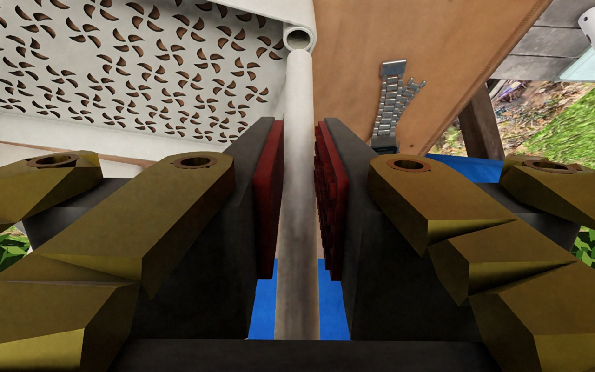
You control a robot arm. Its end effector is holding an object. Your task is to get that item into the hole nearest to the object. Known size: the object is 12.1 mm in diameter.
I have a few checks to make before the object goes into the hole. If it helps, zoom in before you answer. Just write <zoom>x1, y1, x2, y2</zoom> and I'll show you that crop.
<zoom>190, 0, 380, 190</zoom>
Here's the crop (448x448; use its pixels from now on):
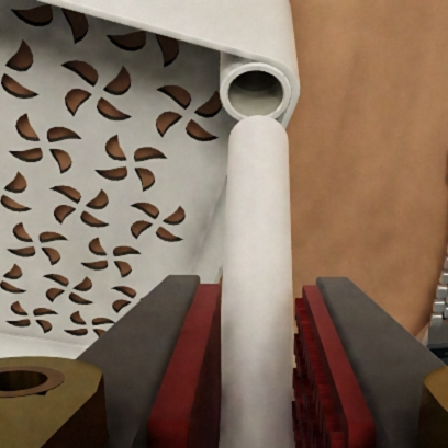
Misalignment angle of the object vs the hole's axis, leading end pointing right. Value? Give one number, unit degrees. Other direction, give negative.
1
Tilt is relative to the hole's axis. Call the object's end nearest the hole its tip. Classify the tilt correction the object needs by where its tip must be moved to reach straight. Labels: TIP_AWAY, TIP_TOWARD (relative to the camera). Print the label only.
TIP_TOWARD
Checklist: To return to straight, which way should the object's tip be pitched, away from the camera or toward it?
The tip should be pitched 9° toward the camera.
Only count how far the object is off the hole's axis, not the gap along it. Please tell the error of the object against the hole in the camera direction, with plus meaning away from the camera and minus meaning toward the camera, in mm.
-6 mm
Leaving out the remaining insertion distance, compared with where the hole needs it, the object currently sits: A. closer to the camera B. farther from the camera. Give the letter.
A
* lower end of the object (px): (258, 141)
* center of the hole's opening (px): (255, 95)
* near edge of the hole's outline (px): (255, 71)
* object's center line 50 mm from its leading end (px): (256, 321)
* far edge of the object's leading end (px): (258, 167)
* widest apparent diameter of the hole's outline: 55 px
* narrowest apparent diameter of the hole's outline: 46 px
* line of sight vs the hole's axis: 40 degrees
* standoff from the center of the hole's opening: 20 mm
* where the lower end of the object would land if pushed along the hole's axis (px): (257, 73)
